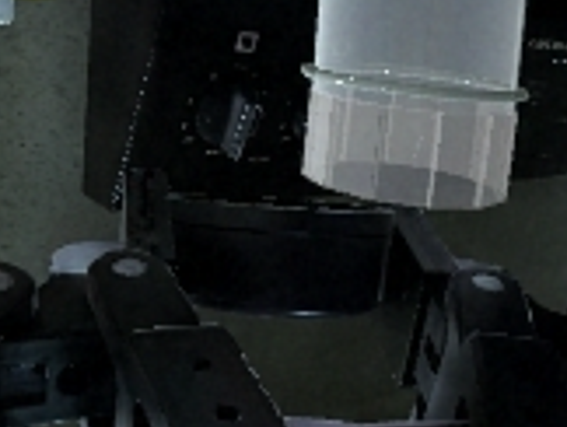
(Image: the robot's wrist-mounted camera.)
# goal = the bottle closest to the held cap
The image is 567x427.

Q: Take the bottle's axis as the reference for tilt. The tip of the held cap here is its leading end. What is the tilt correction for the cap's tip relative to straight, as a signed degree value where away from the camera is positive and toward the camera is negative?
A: -10.8°
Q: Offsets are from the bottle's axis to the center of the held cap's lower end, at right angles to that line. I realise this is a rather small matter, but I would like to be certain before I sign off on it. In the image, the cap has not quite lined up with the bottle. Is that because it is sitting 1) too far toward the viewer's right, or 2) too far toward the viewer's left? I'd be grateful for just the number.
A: 2
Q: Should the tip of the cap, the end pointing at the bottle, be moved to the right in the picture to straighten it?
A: Yes
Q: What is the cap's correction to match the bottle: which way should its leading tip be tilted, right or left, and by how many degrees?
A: Right, 3.4 degrees
